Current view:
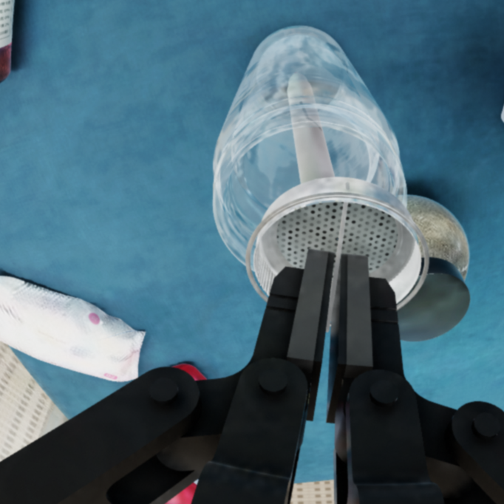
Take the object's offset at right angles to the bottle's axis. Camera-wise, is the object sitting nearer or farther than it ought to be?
farther
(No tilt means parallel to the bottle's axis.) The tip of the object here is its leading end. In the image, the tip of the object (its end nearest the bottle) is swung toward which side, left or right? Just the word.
right
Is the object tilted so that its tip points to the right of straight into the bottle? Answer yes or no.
yes
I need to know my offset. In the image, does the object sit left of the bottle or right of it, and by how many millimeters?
Right of it, 6.6 mm
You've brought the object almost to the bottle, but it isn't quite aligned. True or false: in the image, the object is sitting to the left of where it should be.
False
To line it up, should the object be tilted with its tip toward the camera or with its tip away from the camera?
Tilt it 5° with its tip away from the camera.
